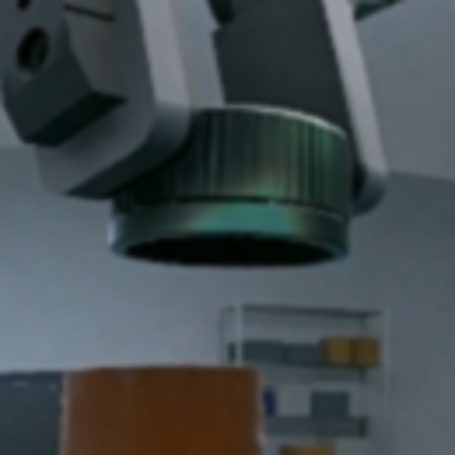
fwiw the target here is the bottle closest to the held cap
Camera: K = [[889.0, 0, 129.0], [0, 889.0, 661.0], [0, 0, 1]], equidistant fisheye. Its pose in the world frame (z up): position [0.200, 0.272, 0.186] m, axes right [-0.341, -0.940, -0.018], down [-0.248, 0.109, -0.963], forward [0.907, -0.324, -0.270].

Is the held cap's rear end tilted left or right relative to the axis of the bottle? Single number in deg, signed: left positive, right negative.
-1

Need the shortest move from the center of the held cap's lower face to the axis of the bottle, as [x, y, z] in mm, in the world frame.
[1.9, 8.7, 0.0]

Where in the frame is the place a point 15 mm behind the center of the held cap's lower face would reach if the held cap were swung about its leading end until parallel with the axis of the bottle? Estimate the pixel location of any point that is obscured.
(226, 144)

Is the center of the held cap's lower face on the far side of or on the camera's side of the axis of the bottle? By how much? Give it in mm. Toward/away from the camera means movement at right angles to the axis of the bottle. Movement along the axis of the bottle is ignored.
Hard to tell from this view: somewhere between 20 mm to the camera's side and 9 mm to the far side. I'd look again from closer, or from another side.

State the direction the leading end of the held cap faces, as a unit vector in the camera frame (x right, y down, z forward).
[0.00, 0.95, 0.30]

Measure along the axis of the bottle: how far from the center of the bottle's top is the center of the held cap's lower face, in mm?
16 mm

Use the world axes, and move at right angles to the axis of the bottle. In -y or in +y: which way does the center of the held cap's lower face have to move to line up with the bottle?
+y

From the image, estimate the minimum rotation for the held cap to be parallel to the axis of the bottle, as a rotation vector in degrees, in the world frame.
[0, 2, 0]

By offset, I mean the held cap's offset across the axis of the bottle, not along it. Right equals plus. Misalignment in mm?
9 mm

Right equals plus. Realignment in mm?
-9 mm

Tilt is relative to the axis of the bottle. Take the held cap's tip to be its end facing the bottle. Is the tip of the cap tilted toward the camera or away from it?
away

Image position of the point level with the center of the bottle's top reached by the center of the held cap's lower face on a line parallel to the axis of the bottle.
(231, 371)

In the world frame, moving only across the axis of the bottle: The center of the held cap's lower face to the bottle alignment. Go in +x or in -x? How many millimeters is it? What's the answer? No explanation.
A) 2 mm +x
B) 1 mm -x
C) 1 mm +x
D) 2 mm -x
A

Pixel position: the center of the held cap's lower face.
(229, 252)

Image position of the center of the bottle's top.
(163, 371)

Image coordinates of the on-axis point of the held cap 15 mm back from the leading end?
(229, 143)

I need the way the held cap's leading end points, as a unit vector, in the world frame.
[0.04, 0.01, -1.00]
